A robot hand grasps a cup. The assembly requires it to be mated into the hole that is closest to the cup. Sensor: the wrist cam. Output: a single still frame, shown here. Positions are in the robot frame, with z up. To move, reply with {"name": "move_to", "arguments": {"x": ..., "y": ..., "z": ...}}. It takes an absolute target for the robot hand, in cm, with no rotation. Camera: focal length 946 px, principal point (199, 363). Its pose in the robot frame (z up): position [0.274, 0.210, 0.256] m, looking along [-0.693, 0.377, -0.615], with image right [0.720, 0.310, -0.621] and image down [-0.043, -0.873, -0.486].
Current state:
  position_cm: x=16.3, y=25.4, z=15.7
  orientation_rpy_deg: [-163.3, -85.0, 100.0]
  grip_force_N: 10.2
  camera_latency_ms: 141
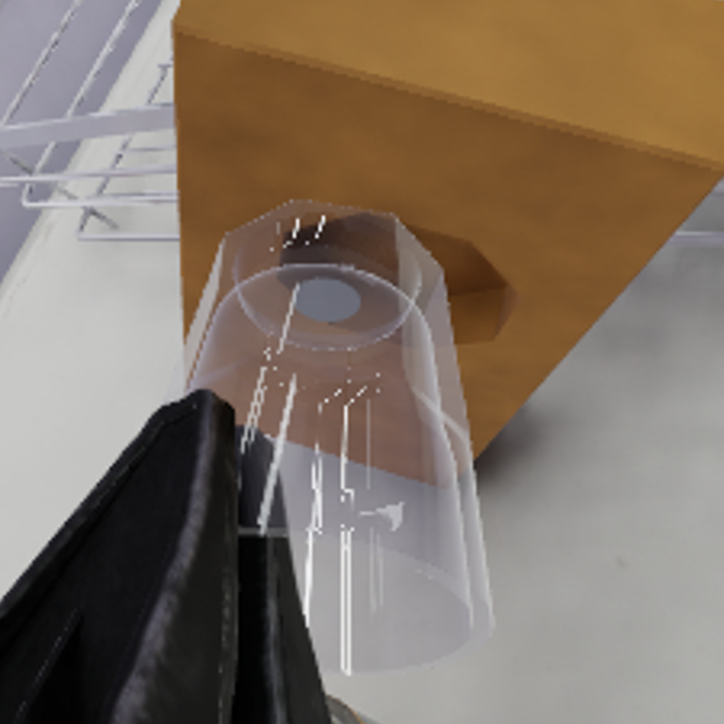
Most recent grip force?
10.2 N

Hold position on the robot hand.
{"name": "move_to", "arguments": {"x": 16.3, "y": 25.4, "z": 15.7}}
